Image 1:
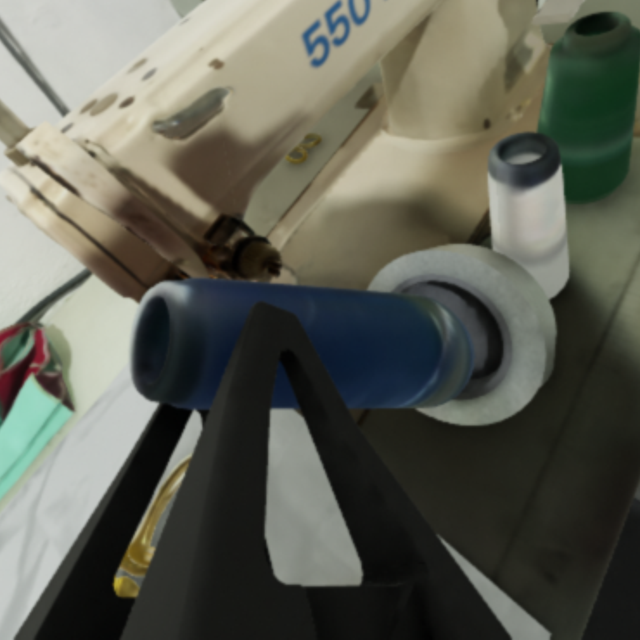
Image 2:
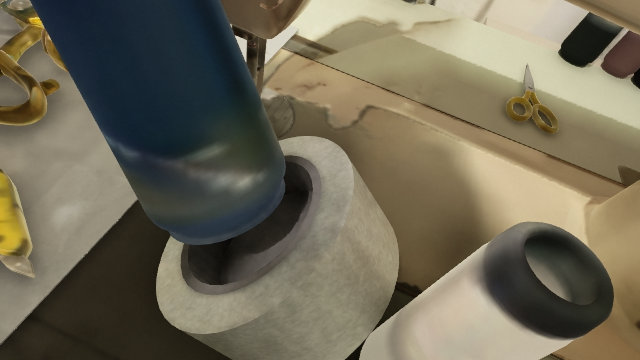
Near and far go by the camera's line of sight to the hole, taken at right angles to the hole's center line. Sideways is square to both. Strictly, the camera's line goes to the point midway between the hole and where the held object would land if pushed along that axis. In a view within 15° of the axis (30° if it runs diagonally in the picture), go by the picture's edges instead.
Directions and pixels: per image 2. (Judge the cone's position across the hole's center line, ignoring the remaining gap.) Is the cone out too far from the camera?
Yes
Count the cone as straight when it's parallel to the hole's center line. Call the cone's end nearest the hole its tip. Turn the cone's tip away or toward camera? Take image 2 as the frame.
toward
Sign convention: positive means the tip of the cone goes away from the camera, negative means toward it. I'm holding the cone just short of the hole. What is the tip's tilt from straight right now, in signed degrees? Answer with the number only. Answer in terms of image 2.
3
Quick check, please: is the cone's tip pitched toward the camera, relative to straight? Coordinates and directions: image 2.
No
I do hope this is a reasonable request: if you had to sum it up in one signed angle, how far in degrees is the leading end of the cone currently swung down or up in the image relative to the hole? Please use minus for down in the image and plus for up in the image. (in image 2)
-17°
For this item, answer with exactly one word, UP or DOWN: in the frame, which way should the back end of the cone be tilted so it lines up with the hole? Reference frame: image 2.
DOWN
